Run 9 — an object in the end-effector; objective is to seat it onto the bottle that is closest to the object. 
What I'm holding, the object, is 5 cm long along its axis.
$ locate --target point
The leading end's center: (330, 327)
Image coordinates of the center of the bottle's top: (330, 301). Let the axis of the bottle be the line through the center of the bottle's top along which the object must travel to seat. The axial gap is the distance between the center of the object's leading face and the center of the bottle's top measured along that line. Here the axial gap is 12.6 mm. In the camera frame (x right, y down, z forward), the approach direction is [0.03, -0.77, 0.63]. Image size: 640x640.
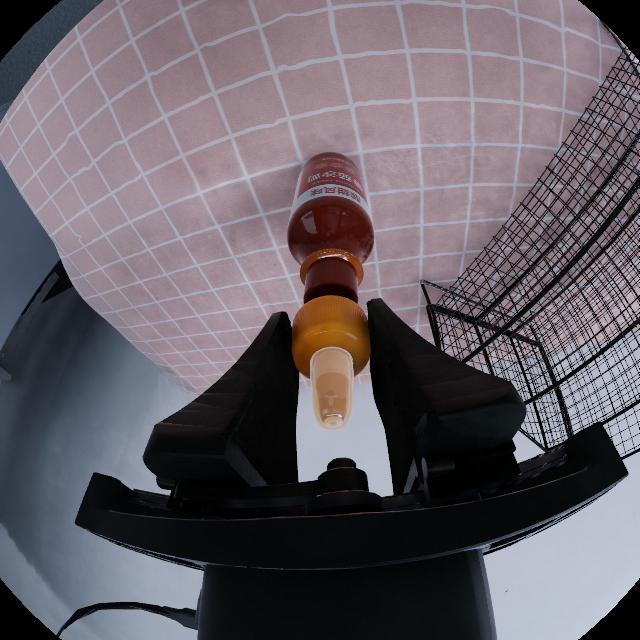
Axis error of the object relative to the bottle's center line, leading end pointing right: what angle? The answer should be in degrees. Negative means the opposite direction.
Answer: -3

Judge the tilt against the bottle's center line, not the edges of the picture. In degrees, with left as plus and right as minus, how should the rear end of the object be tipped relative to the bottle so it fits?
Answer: +3°

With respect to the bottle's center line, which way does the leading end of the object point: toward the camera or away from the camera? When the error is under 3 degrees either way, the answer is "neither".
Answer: Away

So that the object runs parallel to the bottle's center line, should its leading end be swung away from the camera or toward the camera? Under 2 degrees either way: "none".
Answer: Toward

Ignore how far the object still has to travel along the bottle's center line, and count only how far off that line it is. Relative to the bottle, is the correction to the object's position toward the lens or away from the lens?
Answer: Toward the lens

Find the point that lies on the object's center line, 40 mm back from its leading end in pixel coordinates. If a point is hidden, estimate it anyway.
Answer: (335, 401)

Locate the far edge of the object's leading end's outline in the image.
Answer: (330, 356)

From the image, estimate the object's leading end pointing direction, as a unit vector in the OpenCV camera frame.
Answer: [-0.01, -0.56, 0.83]

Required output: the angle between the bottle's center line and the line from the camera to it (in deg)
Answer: 47 degrees

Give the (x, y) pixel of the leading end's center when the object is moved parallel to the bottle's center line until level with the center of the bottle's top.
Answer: (330, 305)

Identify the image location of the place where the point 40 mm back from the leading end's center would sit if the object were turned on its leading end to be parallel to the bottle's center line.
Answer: (329, 417)
